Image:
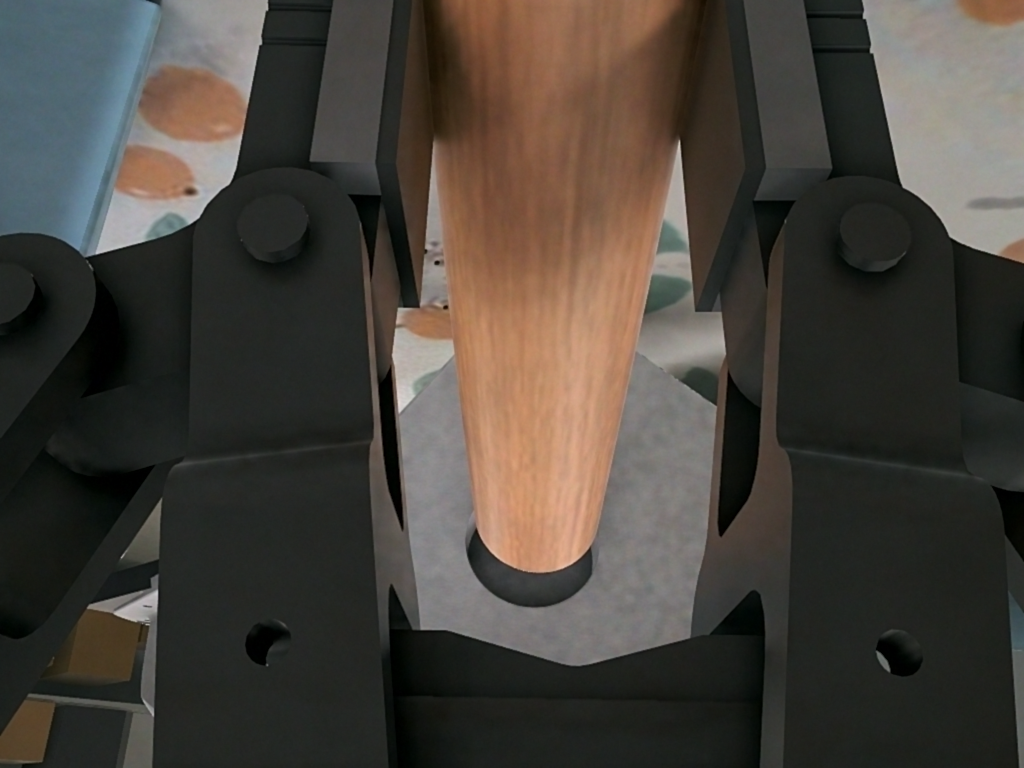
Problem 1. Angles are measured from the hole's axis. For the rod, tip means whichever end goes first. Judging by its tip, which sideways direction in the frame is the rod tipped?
Right
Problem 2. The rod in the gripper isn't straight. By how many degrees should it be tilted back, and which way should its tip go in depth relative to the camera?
7°, tip away from the camera
